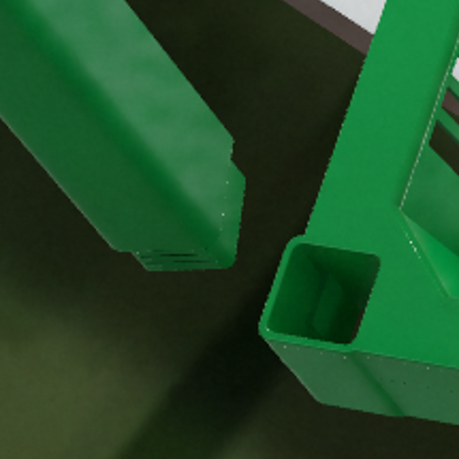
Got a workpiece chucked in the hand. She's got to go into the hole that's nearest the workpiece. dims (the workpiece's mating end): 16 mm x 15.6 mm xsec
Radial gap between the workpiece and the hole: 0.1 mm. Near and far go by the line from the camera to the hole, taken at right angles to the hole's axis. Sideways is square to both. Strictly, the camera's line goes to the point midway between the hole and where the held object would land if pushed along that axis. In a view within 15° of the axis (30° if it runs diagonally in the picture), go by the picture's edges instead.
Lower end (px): (194, 225)
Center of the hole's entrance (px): (323, 293)
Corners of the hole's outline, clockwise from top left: (295, 241), (383, 256), (352, 346), (264, 330)
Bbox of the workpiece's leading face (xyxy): [142, 179, 246, 272]
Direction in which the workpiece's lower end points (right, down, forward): [0.35, 0.46, 0.81]

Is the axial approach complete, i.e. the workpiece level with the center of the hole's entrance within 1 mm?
No
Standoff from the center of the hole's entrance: 29.2 mm
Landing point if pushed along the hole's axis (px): (258, 302)

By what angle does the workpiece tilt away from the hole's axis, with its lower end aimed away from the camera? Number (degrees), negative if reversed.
1

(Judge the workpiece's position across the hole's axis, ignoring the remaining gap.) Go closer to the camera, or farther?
Closer.

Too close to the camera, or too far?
Too far.

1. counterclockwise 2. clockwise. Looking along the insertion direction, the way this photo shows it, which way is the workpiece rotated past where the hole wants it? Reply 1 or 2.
1
